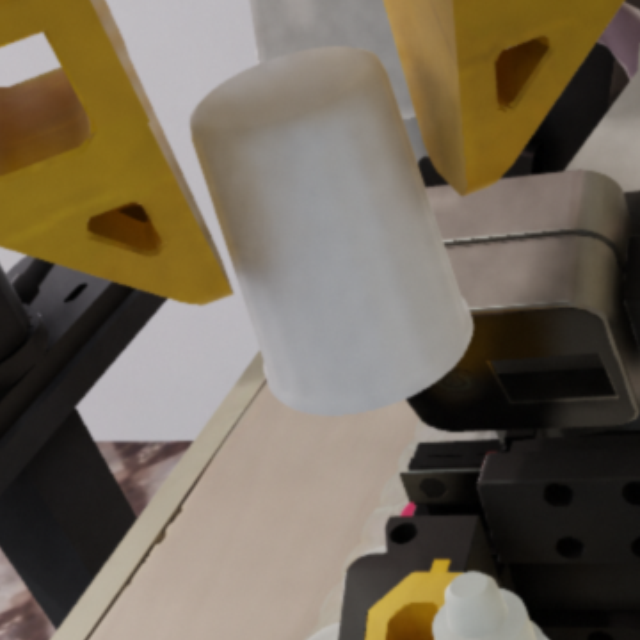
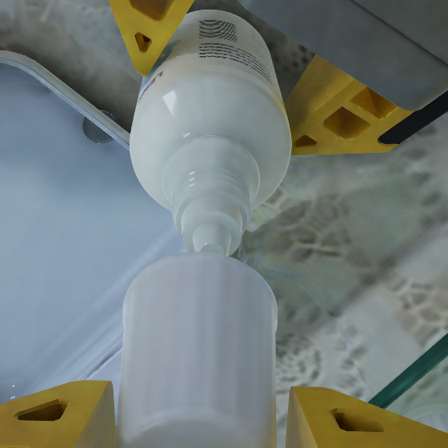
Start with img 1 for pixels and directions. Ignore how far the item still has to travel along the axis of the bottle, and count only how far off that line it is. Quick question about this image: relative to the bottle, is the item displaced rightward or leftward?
It's displaced leftward.

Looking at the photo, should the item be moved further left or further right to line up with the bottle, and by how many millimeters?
Further right, 2.9 mm

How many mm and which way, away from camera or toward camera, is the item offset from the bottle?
8.7 mm away from the camera.
